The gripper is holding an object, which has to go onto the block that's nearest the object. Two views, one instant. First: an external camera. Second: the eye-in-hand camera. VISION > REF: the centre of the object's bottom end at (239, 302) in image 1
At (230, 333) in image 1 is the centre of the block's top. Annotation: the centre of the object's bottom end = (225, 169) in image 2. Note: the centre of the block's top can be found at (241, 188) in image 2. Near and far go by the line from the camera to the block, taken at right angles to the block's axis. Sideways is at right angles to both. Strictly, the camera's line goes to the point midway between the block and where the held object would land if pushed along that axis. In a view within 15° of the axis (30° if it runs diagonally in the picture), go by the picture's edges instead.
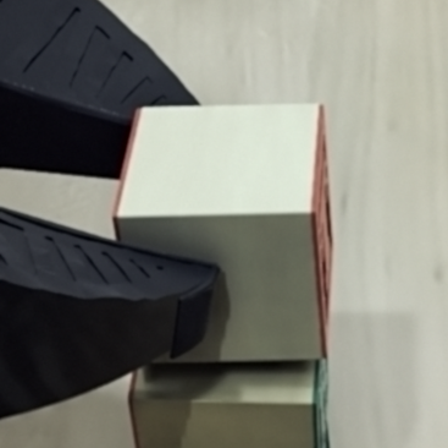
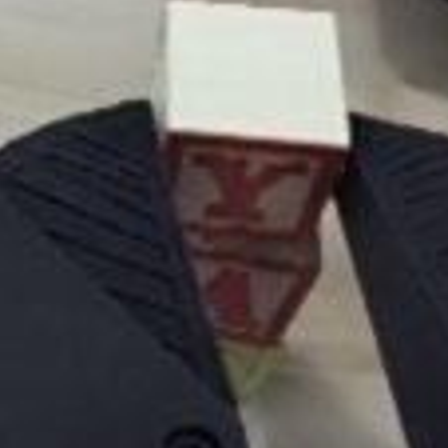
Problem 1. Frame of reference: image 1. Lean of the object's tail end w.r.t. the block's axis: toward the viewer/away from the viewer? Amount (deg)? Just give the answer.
7 degrees away
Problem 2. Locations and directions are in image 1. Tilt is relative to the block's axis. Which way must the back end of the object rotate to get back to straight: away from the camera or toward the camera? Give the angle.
Toward the camera, 7°
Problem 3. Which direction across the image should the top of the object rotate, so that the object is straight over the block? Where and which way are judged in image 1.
Right
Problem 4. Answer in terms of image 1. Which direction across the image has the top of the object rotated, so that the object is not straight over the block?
Left
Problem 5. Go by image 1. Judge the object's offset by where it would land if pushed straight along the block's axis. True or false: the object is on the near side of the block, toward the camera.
False
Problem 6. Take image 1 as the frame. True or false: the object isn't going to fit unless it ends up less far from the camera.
True
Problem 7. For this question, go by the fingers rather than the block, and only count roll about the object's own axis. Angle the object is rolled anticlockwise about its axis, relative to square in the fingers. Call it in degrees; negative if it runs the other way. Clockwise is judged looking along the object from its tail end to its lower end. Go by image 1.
-4
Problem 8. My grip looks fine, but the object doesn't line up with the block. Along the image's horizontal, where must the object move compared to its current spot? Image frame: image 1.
To the left of it.
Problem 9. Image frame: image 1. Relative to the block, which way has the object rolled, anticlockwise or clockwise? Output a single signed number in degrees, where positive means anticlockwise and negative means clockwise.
1
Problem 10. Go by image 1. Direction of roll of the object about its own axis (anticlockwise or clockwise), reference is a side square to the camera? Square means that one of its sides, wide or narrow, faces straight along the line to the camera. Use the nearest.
Clockwise
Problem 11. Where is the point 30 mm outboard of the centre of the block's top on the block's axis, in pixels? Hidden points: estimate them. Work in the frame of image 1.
(218, 197)
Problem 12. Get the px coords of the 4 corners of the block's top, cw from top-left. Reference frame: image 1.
(149, 267), (327, 271), (317, 404), (126, 399)
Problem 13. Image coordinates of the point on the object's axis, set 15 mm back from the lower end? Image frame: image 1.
(230, 230)
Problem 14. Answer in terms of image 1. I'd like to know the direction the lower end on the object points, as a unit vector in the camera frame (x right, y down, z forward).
[0.03, 0.77, 0.63]
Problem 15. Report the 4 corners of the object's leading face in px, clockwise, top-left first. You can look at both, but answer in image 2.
(147, 98), (298, 112), (309, 246), (145, 230)
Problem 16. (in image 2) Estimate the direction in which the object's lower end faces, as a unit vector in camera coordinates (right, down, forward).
[-0.02, 0.66, 0.75]
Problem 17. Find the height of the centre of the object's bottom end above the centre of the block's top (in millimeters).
3.1
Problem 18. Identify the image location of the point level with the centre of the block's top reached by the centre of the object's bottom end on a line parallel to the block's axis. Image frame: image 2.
(220, 178)
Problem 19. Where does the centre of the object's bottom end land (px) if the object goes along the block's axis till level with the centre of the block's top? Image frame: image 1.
(240, 315)
